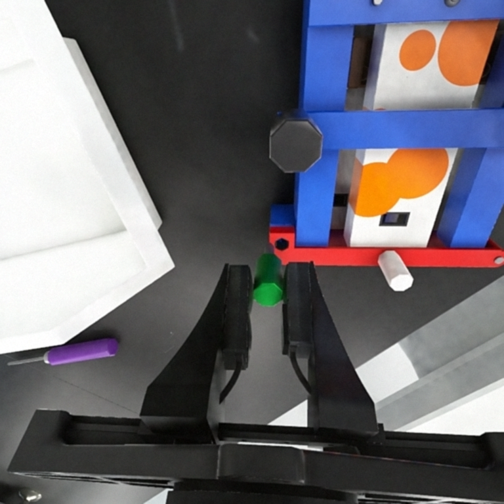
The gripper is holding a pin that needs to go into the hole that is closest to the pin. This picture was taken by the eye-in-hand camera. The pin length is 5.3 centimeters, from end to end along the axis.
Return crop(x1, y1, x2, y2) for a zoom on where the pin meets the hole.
crop(210, 200, 310, 300)
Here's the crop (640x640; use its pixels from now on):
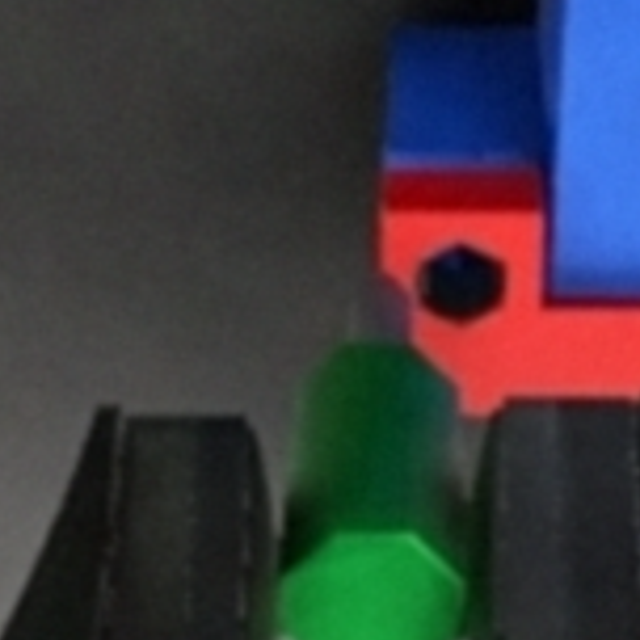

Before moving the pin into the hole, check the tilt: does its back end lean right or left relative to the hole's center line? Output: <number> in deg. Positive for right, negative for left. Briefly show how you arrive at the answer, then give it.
Leading end at (383,283)
50 mm back along its center line: (372,586)
If it were straight, that would be at (366,621)
The difference has a component of 5.4 px right
At about 13.33 px/mm, that's 5.4 / 13.33 = 0.4 mm
Its back end leans asin(0.4 / 50) = 0° that way
So: 0

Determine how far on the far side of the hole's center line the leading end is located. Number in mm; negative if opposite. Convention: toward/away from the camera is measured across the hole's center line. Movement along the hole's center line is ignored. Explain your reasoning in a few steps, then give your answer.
Leading end at (383,283), hole at (461,283)
Gap along the axis ≈ 6.5 mm
Pushed straight in, it lands at (385,250)
Its miss has a component of 31.7 px towards the camera
Scale that way ≈ 8.62 px/mm
Offset = 31.7 / 8.62 = 3.7 mm
So: -3.7

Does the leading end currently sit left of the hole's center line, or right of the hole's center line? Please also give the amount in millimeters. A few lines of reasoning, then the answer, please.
Leading end at (383,283), hole at (461,283)
Gap along the axis ≈ 6.5 mm
Pushed straight in, it lands at (385,250)
Its miss has a component of 76.4 px left
Scale that way ≈ 10.0 px/mm
Offset = 76.4 / 10.0 = 7.6 mm
So: left, 7.6 mm

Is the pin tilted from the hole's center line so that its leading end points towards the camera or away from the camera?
away

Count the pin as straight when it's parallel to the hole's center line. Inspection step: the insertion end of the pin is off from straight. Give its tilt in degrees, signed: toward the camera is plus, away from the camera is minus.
-4°

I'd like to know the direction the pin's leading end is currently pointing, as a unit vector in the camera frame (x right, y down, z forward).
[0.07, -0.48, 0.88]

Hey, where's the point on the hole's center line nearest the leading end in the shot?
(461,316)

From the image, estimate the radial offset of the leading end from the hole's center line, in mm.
8.5 mm
